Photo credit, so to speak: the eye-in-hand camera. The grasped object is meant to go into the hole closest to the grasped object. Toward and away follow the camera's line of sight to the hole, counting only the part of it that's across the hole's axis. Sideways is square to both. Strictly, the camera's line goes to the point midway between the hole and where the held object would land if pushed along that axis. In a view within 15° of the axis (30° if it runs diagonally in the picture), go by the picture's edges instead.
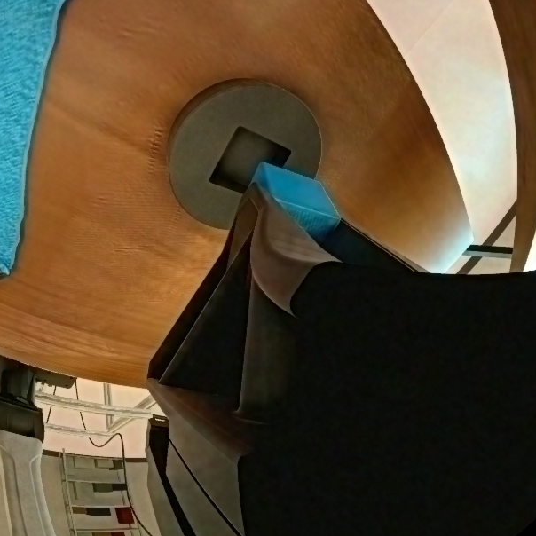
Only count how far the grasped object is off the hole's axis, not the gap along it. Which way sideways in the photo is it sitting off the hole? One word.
right
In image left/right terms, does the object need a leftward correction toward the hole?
Yes
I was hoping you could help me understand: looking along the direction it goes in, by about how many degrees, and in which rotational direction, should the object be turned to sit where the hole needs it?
8.5° clockwise
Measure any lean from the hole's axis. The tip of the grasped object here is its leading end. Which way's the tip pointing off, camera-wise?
Away from the camera.
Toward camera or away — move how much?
4.0 mm toward the camera.
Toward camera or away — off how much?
4.0 mm away from the camera.
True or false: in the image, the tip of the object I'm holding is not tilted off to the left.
True
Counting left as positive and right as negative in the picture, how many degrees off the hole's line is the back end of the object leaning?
10.3°
